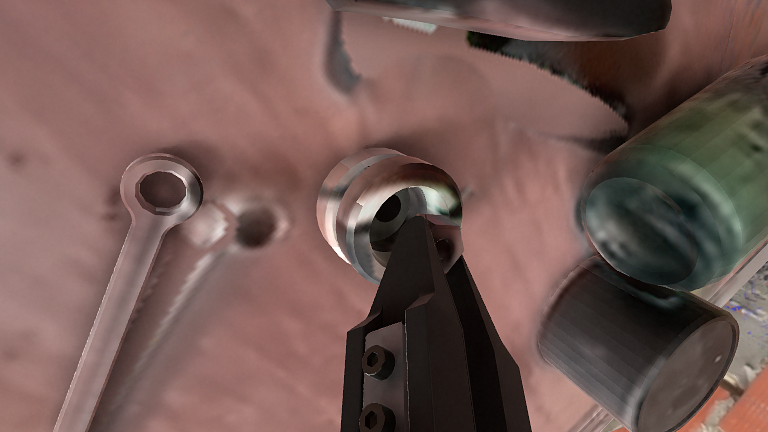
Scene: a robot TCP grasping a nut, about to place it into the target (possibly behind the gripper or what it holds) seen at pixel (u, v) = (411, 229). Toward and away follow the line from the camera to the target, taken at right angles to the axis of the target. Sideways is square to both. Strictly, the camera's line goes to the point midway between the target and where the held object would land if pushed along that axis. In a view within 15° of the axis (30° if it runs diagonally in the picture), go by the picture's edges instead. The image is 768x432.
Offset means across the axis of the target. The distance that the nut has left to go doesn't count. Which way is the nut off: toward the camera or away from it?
Away from the camera, 1.9 mm.

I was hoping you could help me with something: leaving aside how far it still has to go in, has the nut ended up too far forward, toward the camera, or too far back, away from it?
back
